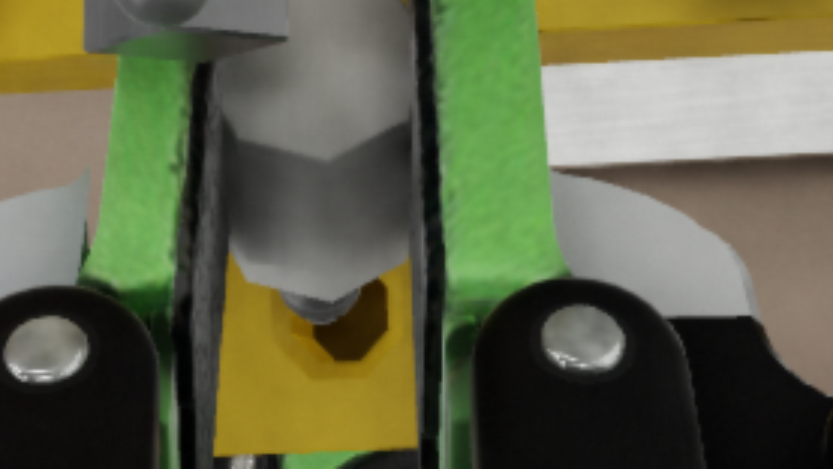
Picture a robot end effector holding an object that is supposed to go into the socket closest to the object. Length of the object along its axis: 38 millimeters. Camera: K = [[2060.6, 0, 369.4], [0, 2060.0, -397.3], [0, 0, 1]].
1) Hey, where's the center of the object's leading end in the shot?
(320, 304)
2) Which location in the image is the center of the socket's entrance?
(336, 309)
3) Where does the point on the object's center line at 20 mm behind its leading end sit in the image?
(317, 182)
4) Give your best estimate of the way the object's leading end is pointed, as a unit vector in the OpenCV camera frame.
[0.00, 0.71, 0.70]
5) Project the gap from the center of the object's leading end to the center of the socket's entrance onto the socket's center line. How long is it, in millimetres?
Hard to tell when looking along the axis: roughly 1 to 22 mm. A side view would help.
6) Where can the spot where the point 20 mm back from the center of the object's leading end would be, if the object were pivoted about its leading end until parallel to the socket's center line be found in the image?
(287, 291)
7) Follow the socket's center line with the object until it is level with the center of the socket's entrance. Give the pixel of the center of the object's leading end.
(341, 312)
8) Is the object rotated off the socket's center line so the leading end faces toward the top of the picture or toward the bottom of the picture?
Down
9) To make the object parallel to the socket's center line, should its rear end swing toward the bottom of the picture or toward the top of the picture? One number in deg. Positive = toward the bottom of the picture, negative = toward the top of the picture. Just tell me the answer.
24
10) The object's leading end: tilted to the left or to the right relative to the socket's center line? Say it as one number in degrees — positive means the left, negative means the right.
6
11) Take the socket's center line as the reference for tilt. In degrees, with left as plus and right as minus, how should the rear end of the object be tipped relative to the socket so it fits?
+6°
